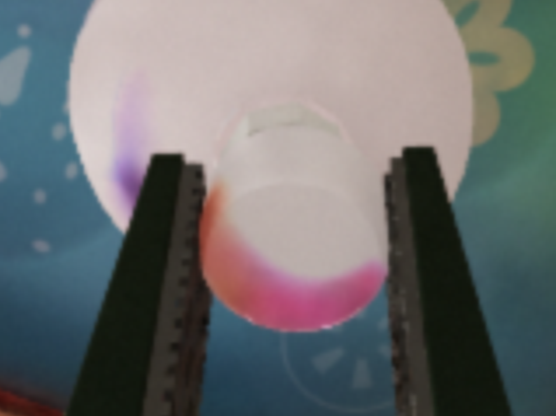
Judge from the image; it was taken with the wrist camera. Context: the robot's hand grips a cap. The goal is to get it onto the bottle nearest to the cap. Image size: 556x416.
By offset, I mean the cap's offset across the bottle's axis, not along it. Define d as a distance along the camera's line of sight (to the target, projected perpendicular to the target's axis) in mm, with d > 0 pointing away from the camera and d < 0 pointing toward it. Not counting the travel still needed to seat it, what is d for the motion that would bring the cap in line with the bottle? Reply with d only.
2.1

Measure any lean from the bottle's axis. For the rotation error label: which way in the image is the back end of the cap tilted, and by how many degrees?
Left, 7°

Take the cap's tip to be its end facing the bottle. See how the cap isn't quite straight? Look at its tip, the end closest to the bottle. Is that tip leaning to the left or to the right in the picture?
Right

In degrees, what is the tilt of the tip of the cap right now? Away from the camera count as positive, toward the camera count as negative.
-7°

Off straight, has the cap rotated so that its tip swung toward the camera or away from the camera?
Toward the camera

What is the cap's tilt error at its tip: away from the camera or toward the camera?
The tip is off by 7° toward the camera.
